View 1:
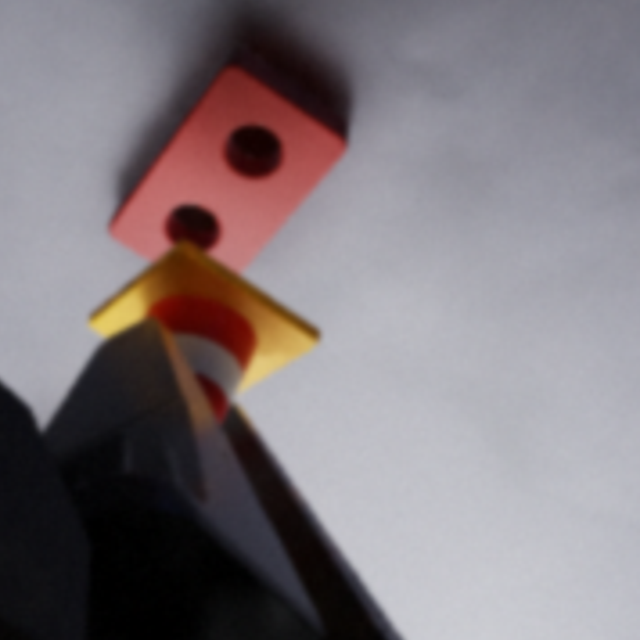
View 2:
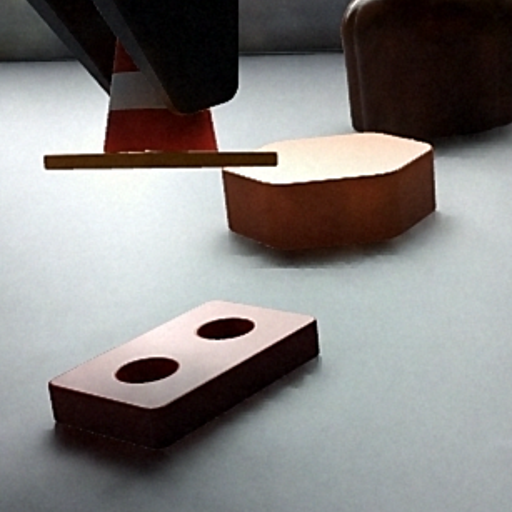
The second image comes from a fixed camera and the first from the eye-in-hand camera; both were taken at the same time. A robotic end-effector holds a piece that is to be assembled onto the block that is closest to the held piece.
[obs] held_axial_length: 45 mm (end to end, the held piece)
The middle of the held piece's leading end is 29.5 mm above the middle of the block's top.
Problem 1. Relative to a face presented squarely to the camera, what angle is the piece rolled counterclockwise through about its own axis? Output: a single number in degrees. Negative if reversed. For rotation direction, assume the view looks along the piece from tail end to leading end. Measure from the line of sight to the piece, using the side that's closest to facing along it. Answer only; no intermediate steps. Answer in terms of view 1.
-26.1

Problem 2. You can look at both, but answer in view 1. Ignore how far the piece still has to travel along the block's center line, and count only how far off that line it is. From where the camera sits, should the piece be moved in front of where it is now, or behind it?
in front

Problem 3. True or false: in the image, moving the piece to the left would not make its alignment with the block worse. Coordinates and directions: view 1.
True

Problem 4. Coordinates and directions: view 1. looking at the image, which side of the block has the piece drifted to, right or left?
right

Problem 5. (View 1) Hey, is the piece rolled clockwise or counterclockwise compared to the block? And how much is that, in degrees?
Clockwise, 6.9 deg

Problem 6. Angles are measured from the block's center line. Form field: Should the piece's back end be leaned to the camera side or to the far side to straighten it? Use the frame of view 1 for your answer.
The back end should be leaned 13.8° to the camera side.

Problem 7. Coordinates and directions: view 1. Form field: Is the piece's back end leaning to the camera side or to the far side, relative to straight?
The back end leans 13.8° to the far side.
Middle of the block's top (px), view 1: [222, 191]
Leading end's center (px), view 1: [203, 322]
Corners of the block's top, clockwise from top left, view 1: [226, 59], [352, 144], [218, 304], [104, 234]
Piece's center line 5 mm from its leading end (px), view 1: [196, 346]
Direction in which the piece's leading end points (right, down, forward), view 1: [0.21, -0.80, 0.57]
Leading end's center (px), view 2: [161, 168]
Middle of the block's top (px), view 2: [187, 348]
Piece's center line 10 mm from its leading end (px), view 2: [159, 106]
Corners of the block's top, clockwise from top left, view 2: [40, 383], [210, 298], [321, 316], [157, 411]
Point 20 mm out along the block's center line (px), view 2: [171, 235]
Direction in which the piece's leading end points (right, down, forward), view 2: [0.01, 0.99, 0.15]
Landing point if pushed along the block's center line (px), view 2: [184, 333]
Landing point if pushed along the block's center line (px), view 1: [230, 225]
